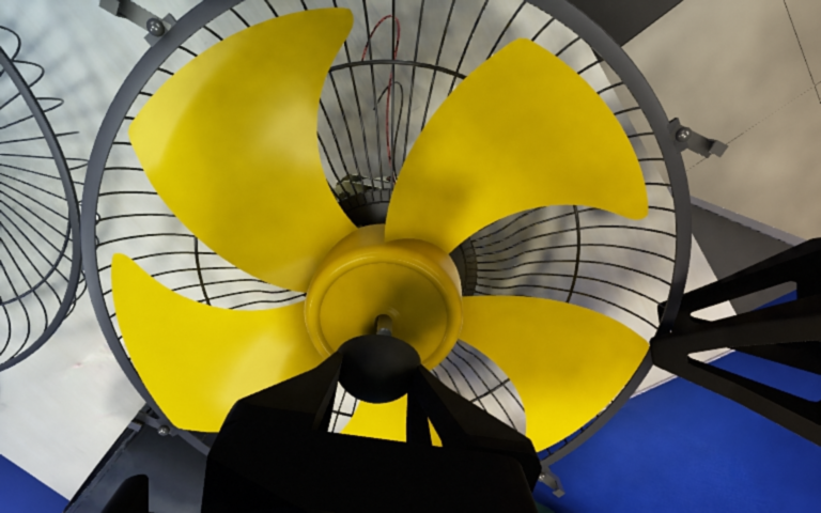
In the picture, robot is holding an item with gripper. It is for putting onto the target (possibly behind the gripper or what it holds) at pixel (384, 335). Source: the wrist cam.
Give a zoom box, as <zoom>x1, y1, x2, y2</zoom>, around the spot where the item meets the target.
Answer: <zoom>310, 300, 450, 440</zoom>
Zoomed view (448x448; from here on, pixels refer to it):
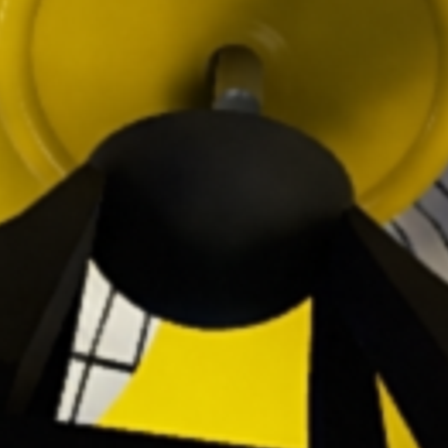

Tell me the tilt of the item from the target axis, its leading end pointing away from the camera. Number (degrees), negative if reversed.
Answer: -17

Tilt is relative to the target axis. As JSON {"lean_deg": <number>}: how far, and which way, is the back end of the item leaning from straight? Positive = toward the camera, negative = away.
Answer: {"lean_deg": -17}

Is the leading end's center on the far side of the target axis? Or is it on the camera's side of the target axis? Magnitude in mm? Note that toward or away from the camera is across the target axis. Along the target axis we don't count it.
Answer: 5.8 mm to the far side
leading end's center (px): [217, 197]
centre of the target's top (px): [237, 112]
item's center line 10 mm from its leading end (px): [210, 263]
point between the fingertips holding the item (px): [212, 222]
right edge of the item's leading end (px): [354, 209]
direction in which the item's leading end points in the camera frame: [0.03, -0.64, 0.77]
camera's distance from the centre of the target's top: 18.5 cm
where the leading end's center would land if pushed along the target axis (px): [222, 145]
